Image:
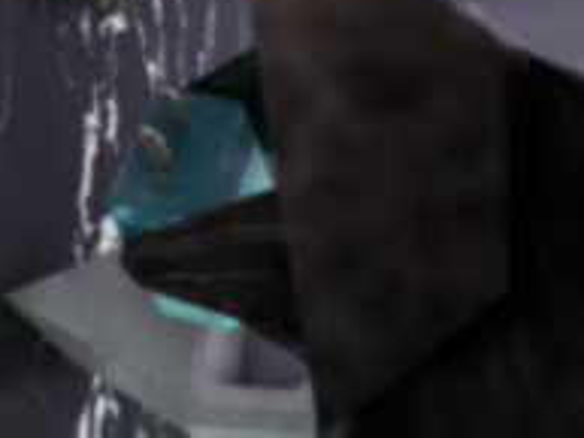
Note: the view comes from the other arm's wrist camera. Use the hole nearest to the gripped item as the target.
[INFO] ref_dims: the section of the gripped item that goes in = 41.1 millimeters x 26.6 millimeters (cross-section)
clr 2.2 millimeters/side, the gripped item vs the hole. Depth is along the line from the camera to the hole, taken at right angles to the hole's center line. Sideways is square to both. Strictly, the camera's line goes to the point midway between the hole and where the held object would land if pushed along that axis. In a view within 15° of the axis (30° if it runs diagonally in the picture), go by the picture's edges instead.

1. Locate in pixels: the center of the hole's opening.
[264, 304]
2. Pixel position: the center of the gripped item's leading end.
[221, 260]
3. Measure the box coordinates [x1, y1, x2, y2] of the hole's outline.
[202, 227, 323, 391]
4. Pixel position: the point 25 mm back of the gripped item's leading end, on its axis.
[196, 201]
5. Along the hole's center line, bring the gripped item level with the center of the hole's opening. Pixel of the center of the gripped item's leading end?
[256, 303]
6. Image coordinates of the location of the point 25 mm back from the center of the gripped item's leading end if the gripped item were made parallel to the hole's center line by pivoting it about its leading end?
[184, 214]
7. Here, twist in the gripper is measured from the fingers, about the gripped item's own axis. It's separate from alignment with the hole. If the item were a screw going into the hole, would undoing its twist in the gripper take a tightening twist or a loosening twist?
It would take a loosening twist of 10 degrees.
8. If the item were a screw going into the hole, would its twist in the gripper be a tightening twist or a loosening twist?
It would be a tightening twist of 10 degrees.
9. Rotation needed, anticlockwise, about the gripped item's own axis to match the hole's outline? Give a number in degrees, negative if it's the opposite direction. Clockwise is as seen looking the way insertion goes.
+9
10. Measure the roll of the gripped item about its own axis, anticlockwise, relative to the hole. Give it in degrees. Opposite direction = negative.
-9
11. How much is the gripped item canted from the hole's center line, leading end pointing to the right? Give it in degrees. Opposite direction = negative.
-11
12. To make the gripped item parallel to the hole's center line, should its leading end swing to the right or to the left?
Right
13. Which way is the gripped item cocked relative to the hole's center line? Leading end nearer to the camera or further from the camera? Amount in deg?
2° nearer
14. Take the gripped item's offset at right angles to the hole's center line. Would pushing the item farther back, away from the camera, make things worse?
Yes
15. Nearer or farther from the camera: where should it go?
nearer
